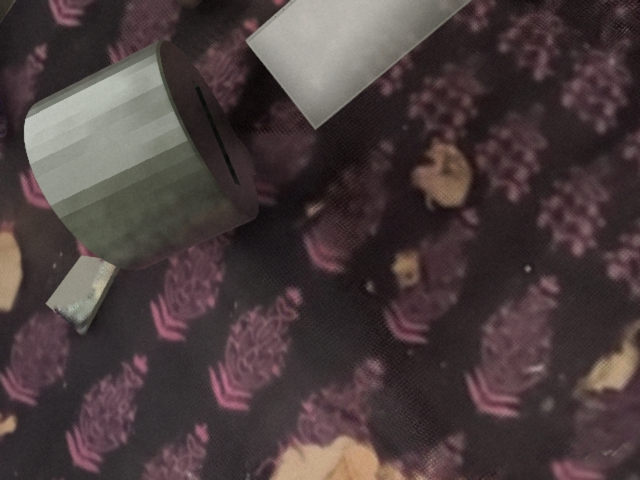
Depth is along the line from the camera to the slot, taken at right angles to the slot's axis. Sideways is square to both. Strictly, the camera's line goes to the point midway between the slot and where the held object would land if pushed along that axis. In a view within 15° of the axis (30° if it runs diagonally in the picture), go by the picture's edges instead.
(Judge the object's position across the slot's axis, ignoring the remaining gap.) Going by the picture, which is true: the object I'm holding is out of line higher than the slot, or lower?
higher
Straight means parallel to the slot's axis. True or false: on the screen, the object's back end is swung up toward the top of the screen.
True
